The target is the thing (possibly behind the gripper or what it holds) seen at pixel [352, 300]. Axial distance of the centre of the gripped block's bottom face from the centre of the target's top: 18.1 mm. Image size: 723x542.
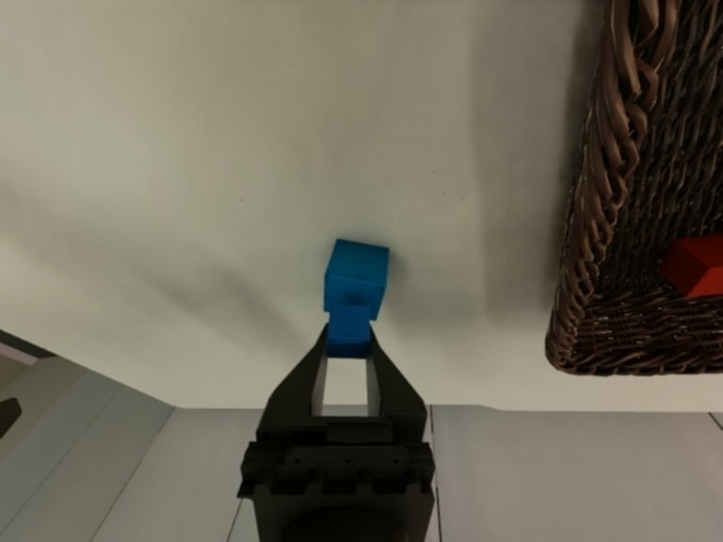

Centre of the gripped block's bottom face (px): (348, 316)
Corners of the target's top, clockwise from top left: (323, 274), (387, 286), (376, 322), (322, 312)
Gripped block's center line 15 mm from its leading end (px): (348, 332)
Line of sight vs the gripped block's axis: 54°
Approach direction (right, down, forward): [0.13, -0.68, 0.72]
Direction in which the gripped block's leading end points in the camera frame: [-0.01, -0.69, 0.72]
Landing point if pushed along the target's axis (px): (352, 298)
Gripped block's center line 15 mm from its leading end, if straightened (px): (345, 332)
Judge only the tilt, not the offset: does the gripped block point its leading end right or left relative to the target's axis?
Left
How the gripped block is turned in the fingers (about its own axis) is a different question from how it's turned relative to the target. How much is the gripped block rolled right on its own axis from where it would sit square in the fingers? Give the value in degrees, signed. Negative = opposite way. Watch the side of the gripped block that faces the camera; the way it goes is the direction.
2
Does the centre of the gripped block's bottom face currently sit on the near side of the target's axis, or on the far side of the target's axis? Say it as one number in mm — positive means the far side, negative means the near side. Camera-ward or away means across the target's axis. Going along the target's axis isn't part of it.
-2.0
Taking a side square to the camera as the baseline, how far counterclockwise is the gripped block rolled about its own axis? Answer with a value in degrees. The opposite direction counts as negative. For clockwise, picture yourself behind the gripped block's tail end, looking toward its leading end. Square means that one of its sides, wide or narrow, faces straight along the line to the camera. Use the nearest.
-2
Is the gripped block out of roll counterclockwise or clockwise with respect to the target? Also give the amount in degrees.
2° counterclockwise
